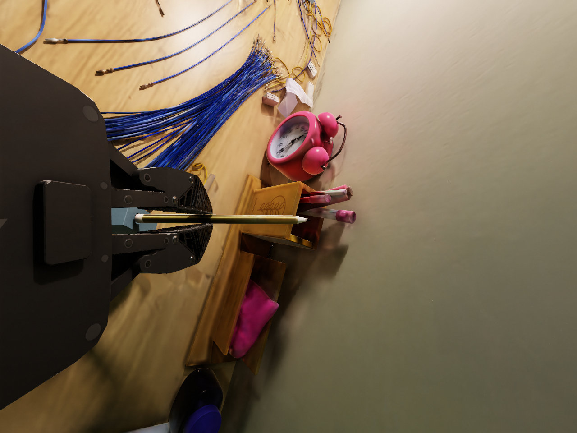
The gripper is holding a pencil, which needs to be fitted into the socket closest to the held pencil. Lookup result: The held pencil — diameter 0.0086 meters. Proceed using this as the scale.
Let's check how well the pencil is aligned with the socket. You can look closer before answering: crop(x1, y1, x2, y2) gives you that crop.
crop(90, 170, 190, 270)
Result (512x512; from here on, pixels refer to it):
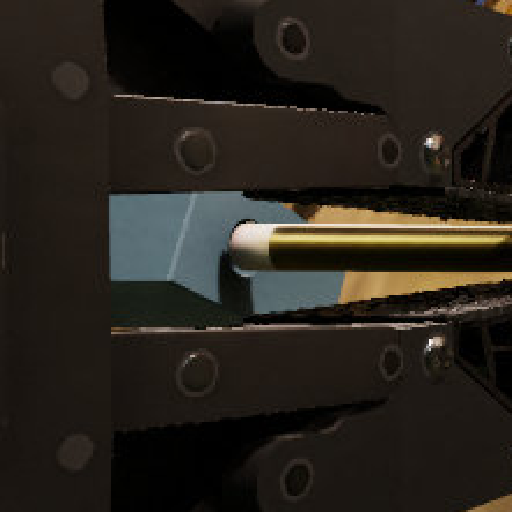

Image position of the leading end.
(240, 247)

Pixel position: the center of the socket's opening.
(247, 247)

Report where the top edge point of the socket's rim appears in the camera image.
(248, 218)

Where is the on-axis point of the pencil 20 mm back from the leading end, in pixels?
(359, 248)

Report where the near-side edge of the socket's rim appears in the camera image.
(227, 247)

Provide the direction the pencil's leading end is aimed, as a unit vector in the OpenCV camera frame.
[-0.99, -0.01, -0.12]

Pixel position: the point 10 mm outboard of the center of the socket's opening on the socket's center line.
(305, 248)

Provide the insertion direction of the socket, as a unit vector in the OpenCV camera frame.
[-0.99, -0.01, -0.10]

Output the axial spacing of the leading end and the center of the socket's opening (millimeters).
2.0

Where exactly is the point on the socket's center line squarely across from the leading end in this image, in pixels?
(259, 247)

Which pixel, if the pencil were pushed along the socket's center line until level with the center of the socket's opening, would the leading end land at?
(228, 247)

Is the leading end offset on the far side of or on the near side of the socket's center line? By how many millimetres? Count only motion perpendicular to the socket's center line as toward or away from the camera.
5.2 mm to the near side

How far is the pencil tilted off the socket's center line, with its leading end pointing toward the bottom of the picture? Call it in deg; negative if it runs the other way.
0

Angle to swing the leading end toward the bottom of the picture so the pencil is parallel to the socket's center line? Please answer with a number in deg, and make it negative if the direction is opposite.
0

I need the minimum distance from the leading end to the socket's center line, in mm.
5.2
